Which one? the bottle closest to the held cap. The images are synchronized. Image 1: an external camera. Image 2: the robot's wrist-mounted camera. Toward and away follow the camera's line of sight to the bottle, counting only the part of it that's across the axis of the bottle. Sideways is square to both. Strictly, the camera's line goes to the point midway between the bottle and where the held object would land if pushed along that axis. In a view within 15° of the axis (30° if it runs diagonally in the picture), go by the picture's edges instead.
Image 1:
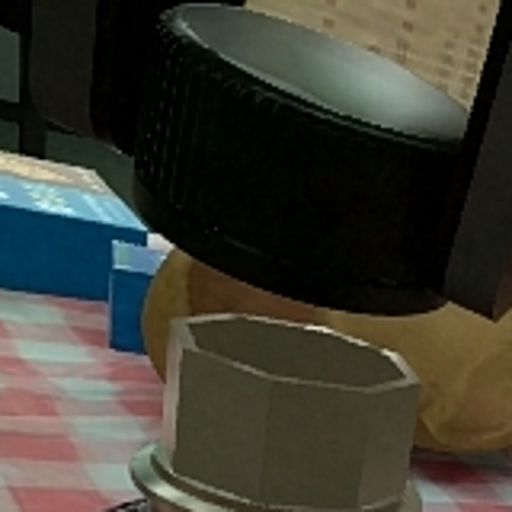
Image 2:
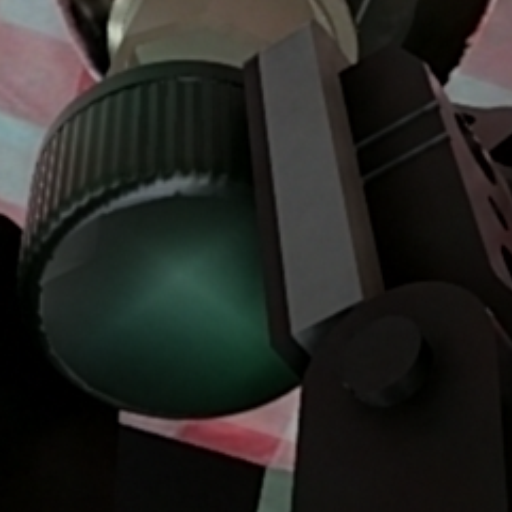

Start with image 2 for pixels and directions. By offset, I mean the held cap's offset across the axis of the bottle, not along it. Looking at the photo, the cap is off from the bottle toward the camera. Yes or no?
No
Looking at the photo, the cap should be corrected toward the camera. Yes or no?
Yes
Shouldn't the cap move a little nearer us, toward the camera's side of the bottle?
Yes
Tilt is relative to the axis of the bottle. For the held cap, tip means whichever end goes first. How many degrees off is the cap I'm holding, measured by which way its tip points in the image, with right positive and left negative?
-12°
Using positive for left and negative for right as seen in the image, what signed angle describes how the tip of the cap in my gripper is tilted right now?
12°
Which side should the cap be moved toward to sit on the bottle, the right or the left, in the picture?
left
